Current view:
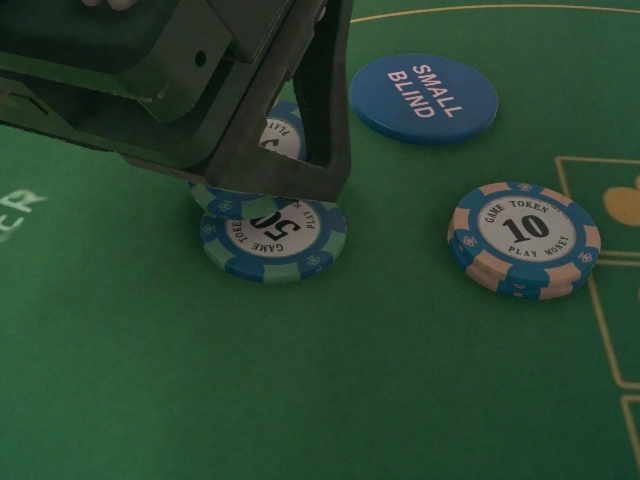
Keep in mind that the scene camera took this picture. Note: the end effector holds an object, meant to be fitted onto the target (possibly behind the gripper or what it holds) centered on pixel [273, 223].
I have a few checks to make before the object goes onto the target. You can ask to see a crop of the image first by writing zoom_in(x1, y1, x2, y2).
zoom_in(100, 60, 440, 400)
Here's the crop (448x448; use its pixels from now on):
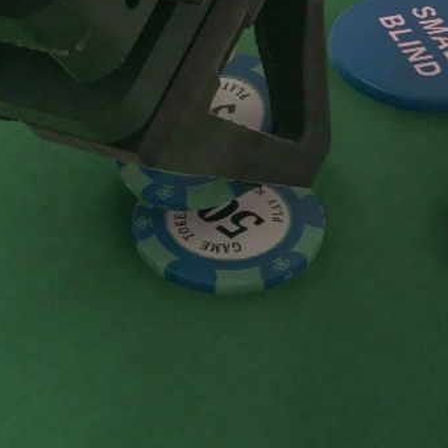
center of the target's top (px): (228, 215)
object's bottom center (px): (209, 134)
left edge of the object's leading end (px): (120, 156)
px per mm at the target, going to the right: 4.8
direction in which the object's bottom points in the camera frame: [0.30, 0.56, 0.77]
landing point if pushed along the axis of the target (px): (210, 181)
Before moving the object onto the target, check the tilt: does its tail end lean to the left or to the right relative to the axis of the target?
left
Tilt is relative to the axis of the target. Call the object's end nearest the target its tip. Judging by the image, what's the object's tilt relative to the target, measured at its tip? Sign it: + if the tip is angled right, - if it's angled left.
20°
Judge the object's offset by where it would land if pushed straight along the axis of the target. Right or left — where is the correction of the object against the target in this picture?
Right
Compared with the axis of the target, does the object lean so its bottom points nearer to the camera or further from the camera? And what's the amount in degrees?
10° further
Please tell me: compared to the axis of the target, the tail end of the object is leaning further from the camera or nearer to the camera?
nearer
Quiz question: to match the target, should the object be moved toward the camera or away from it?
Toward it
